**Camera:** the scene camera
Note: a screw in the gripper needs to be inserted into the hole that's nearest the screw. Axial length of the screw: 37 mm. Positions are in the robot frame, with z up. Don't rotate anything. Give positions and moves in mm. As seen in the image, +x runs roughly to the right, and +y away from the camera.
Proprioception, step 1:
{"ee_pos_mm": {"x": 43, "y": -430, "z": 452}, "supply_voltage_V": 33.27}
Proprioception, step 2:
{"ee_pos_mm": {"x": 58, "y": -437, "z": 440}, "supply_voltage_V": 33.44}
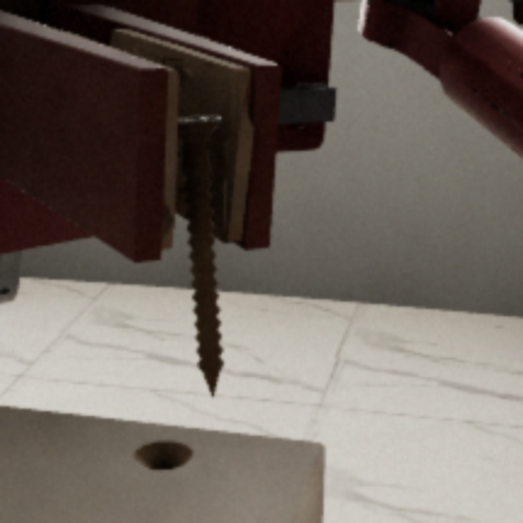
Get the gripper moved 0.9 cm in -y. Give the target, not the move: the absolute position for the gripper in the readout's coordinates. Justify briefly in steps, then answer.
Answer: Now at {"x": 58, "y": -437, "z": 440}
Move by {"x": 0, "y": -9, "z": 0}
x: 58 + 0 = 58
y: -437 - 9 = -446
z: 440 + 0 = 440
Answer: {"x": 58, "y": -446, "z": 440}
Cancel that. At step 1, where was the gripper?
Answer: {"x": 43, "y": -430, "z": 452}
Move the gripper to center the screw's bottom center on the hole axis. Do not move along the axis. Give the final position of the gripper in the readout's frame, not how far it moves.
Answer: {"x": 51, "y": -443, "z": 440}
